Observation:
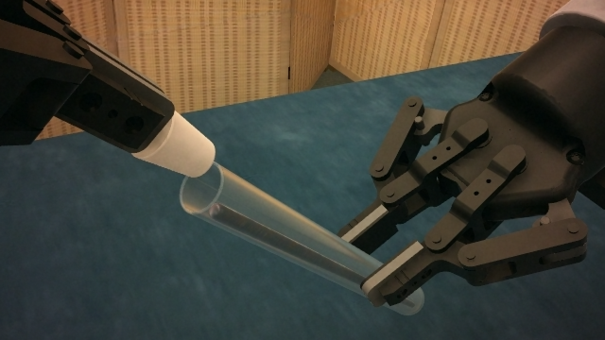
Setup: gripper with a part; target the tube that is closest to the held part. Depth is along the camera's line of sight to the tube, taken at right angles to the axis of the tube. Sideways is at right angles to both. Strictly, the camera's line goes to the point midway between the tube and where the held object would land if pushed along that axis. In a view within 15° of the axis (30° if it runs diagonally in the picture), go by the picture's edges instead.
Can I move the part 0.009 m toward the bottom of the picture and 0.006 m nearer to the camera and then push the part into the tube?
Yes. It's already straight, so go ahead.
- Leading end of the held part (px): (200, 159)
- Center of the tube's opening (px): (200, 186)
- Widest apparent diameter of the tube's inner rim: 51 px
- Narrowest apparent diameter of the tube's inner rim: 34 px
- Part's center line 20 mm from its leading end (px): (162, 136)
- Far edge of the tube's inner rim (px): (186, 178)
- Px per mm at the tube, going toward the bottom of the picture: 2.7
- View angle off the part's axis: 49.3°
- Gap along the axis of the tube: 0.002 m
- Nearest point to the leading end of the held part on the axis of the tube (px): (197, 185)
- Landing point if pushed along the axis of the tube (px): (203, 160)
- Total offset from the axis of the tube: 0.011 m
